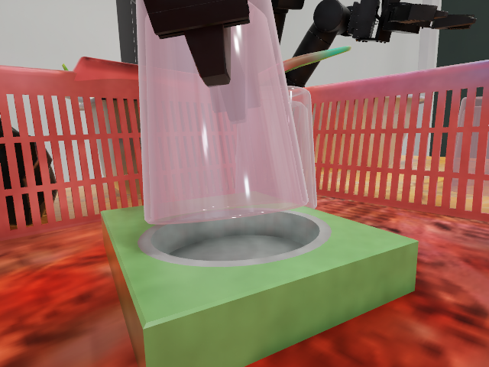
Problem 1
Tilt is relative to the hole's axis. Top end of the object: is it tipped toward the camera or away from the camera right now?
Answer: away
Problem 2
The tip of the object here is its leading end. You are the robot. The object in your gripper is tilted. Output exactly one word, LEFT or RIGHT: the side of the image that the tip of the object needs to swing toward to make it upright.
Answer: LEFT
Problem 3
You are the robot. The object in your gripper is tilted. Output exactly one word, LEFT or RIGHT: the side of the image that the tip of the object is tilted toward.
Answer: RIGHT
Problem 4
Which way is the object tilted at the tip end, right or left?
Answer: Right
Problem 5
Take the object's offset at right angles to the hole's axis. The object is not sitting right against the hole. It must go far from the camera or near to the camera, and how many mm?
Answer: Far from the camera, by 2.7 mm.
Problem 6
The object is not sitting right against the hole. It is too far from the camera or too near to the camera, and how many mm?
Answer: Too near to the camera, by 2.7 mm.
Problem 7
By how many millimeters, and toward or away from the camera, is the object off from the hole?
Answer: 2.7 mm toward the camera.
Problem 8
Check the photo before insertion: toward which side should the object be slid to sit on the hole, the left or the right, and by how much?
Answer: The right, 2.9 mm
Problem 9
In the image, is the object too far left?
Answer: Yes
